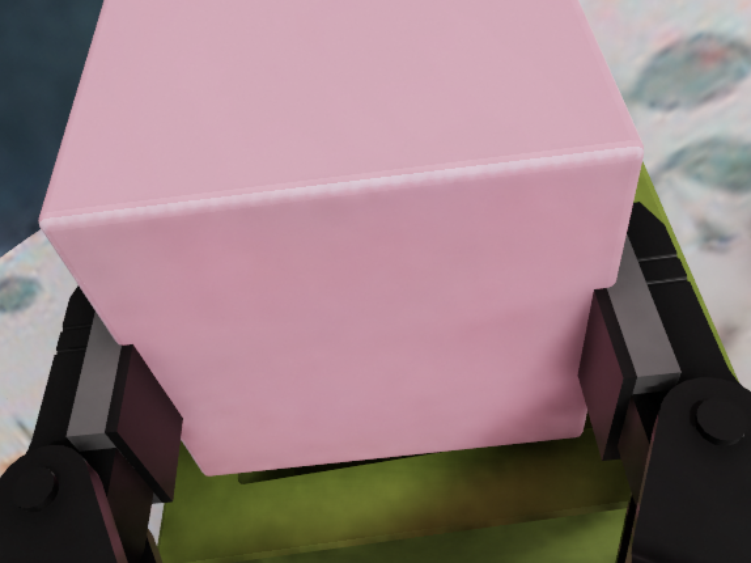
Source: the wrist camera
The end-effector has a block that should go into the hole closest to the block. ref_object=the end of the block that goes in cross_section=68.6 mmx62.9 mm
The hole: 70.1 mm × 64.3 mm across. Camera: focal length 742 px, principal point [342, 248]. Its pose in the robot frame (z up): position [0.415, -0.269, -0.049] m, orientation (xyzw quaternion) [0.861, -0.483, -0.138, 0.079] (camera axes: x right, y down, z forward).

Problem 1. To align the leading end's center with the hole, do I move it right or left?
Right
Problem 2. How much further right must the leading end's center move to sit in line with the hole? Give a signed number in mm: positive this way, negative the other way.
3.8
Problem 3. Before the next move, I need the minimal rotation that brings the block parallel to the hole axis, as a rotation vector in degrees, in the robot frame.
[-6, -1, 8]
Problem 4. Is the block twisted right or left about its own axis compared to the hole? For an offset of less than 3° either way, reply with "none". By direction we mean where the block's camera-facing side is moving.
none
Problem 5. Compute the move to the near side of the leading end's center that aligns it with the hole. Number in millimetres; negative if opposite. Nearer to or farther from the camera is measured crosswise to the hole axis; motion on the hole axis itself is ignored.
-2.9
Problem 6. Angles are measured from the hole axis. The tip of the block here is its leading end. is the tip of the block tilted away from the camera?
yes
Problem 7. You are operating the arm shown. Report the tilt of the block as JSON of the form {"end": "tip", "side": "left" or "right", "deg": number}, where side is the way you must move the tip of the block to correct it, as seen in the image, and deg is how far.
{"end": "tip", "side": "right", "deg": 8}
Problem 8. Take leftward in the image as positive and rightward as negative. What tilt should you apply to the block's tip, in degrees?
-8°
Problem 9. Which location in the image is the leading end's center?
[376, 315]
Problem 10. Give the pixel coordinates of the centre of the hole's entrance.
[398, 320]
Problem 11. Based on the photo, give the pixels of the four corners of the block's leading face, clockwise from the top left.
[224, 223], [515, 183], [584, 439], [203, 479]
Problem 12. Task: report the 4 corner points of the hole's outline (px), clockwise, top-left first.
[259, 247], [534, 181], [602, 426], [237, 485]
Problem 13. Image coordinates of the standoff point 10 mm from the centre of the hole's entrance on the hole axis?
[386, 292]
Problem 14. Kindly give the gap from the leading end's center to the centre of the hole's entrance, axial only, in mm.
8.1 mm
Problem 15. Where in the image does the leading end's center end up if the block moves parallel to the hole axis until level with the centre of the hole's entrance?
[387, 337]
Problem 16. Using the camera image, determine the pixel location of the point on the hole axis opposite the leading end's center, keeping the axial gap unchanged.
[388, 297]
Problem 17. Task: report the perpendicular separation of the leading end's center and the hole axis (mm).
4.8 mm
